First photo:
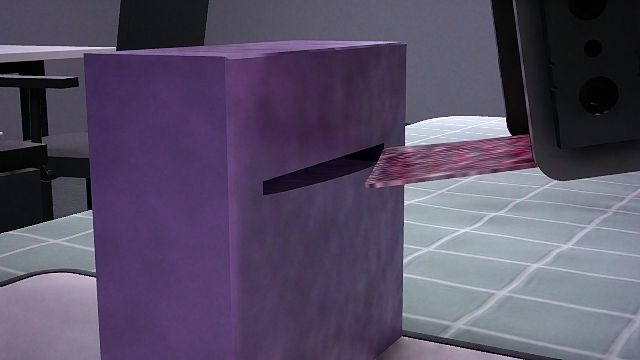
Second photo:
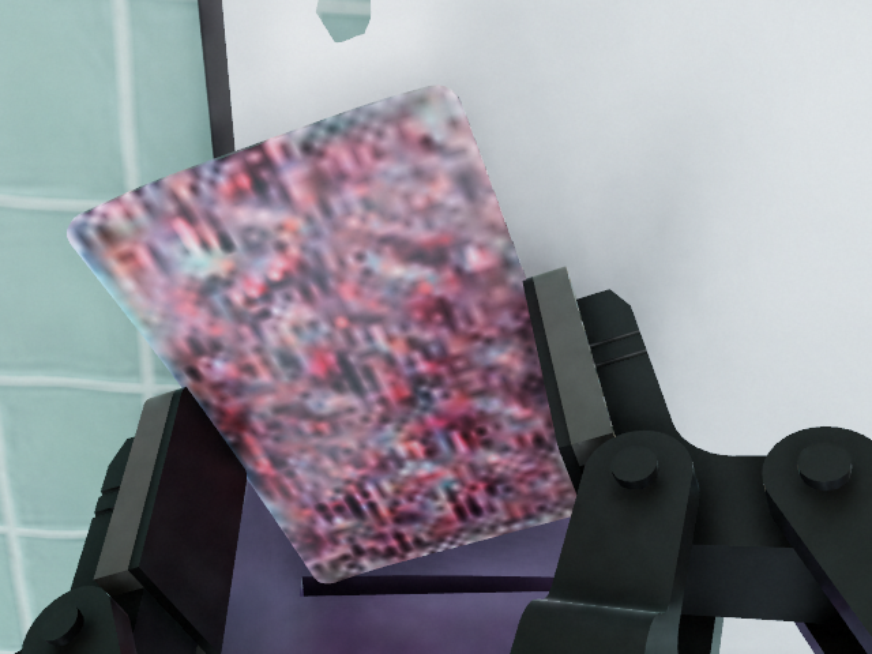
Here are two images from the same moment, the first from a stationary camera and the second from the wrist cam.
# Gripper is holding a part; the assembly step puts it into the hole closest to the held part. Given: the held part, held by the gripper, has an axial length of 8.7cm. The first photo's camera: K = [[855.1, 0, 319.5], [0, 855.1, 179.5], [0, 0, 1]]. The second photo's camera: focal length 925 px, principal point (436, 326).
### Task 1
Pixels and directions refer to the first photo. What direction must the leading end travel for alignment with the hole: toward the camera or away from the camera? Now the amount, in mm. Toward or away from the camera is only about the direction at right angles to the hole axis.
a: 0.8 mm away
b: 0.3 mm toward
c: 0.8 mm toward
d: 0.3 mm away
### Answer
a
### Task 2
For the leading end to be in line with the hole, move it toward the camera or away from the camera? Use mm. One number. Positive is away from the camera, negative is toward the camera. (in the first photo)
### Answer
0.8
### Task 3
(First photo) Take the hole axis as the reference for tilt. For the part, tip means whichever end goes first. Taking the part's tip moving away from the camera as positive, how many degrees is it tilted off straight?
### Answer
-18.5°
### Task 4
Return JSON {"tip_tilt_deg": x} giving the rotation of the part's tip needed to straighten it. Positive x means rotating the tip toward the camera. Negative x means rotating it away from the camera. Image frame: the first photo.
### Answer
{"tip_tilt_deg": -18.5}
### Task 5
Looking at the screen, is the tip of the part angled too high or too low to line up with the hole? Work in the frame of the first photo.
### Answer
Too low
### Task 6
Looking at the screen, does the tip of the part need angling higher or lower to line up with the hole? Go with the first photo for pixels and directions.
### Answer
Higher
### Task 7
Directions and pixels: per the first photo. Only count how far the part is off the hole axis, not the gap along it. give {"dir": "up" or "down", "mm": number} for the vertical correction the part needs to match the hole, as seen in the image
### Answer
{"dir": "down", "mm": 1.5}
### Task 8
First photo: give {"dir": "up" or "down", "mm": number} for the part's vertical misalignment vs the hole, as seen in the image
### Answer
{"dir": "up", "mm": 1.5}
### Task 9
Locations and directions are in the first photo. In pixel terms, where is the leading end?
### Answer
(374, 167)
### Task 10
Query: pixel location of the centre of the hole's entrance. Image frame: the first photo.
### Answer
(331, 170)
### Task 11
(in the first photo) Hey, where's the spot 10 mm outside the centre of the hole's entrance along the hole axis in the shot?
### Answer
(370, 173)
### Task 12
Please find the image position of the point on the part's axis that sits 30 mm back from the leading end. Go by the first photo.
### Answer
(509, 151)
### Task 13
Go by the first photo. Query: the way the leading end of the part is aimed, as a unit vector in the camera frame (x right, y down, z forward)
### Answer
[-0.98, 0.12, 0.16]
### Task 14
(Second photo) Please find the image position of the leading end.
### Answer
(461, 544)
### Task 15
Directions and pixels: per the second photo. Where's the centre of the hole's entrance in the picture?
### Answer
(457, 583)
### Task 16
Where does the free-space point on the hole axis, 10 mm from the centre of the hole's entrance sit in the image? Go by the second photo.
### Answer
(458, 544)
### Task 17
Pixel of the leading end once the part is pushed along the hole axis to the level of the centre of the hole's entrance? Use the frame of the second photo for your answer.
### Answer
(460, 589)
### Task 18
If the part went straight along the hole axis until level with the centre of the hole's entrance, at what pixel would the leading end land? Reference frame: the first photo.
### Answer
(330, 163)
